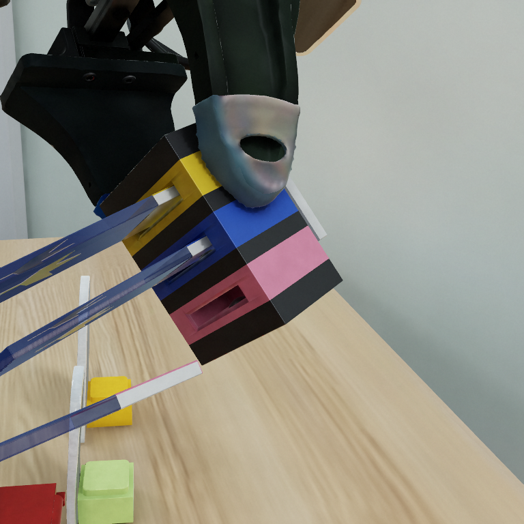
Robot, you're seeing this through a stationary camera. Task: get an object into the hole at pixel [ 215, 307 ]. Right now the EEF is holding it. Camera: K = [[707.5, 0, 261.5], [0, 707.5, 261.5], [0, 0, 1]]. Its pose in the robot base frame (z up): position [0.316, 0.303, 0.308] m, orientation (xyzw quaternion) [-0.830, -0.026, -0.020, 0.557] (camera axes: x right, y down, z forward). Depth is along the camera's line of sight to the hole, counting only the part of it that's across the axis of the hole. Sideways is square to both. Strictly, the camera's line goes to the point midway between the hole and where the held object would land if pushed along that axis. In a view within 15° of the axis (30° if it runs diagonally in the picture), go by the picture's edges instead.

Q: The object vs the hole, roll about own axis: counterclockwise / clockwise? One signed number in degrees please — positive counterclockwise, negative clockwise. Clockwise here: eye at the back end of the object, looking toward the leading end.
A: 0
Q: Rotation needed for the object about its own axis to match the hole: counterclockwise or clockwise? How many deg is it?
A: 0°
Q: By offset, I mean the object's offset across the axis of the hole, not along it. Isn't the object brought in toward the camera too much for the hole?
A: Yes
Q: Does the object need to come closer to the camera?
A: No.
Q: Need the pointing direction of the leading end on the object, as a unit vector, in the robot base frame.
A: [0.71, 0.71, 0.01]
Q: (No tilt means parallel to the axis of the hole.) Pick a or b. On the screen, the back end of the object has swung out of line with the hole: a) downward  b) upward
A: b
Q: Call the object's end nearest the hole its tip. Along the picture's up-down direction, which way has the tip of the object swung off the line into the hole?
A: Downward
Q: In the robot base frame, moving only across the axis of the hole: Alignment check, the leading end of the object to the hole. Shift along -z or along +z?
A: -z
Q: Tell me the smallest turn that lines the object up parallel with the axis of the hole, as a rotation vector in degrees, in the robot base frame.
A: [6, -7, 6]
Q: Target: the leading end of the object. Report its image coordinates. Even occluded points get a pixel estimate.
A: (173, 378)
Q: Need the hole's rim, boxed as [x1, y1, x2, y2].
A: [190, 285, 244, 327]
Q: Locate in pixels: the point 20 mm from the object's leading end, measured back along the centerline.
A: (101, 409)
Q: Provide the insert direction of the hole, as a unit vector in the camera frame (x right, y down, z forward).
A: [0.64, -0.41, 0.65]
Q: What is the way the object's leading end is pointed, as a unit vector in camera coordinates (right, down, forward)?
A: [0.72, -0.24, 0.65]
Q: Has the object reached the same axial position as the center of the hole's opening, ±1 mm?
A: no
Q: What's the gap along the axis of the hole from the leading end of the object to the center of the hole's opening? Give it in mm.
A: 29.6 mm
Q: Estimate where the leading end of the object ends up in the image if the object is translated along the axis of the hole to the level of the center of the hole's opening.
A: (253, 321)
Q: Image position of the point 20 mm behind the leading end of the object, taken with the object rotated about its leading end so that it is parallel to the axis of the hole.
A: (109, 425)
